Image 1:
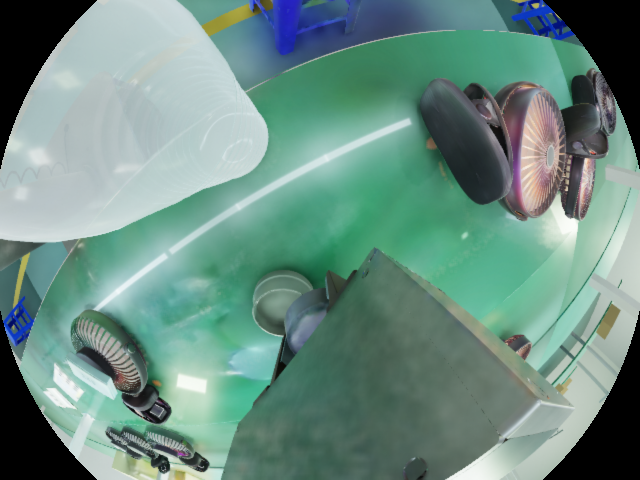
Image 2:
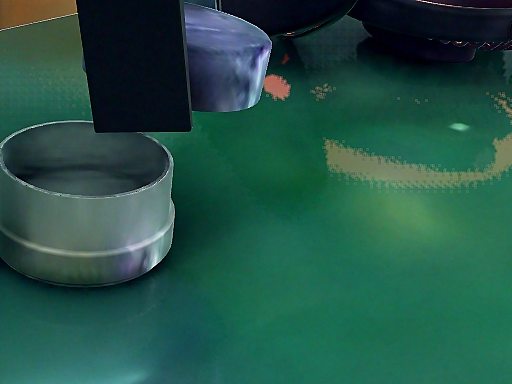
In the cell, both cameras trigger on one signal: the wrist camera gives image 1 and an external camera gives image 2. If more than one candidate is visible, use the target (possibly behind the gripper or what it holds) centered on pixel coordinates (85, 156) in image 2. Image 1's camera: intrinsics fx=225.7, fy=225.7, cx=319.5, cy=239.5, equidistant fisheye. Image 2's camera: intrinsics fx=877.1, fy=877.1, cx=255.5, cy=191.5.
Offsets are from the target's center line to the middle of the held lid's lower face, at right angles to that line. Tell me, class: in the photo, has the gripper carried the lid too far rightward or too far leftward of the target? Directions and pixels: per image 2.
It has carried it too far rightward.
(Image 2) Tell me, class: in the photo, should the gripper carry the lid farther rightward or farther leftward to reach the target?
It should carry it farther leftward.
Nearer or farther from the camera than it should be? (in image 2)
farther
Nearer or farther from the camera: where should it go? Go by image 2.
nearer
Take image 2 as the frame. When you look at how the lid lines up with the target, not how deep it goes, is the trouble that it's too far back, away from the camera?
Yes
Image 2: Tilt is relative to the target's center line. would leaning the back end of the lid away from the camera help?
no
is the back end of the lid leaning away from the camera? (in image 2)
yes
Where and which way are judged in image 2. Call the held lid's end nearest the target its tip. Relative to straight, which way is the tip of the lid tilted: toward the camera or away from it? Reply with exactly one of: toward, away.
toward
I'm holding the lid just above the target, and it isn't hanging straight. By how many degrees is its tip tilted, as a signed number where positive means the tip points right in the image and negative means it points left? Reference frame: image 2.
-5°
